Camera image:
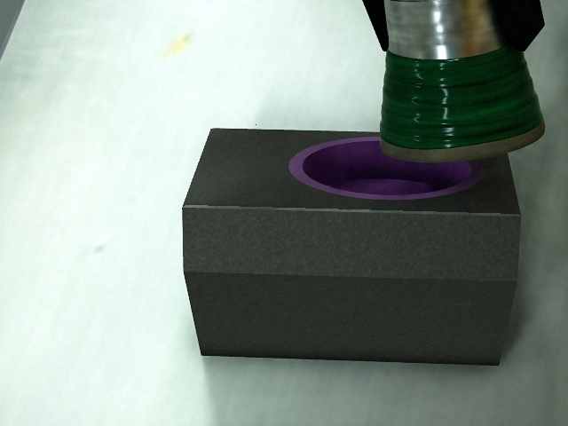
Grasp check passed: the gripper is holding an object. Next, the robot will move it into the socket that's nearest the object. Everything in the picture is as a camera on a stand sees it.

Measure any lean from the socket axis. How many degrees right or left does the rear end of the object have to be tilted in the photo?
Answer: 8° right.
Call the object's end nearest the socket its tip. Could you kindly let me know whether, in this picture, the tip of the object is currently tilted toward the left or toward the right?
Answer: The tip is tilted toward the right.
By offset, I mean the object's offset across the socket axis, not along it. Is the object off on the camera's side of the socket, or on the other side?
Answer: the camera's side
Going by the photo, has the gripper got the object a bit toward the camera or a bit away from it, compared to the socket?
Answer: A bit toward the camera, 3.7 mm.
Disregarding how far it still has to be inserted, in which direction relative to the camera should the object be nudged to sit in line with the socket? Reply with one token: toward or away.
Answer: away
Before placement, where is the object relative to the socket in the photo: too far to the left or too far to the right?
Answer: It's too far to the right.
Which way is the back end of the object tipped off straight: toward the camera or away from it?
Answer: The back end is tipped away from the camera.
